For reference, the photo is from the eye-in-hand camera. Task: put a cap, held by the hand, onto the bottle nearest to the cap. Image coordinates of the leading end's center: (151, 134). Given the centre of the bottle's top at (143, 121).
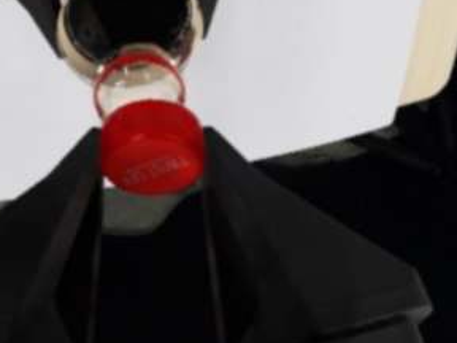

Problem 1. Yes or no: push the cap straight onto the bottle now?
No. Swing the cap's rear end 6.4° to the right and 7.1° toward the viewer, pivoting on its leading end. Move the cap 2 mm to the left. Then push it straight on.
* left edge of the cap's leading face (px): (101, 138)
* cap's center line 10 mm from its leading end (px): (152, 161)
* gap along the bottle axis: 7 mm
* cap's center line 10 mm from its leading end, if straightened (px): (156, 158)
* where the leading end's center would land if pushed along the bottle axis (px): (149, 120)
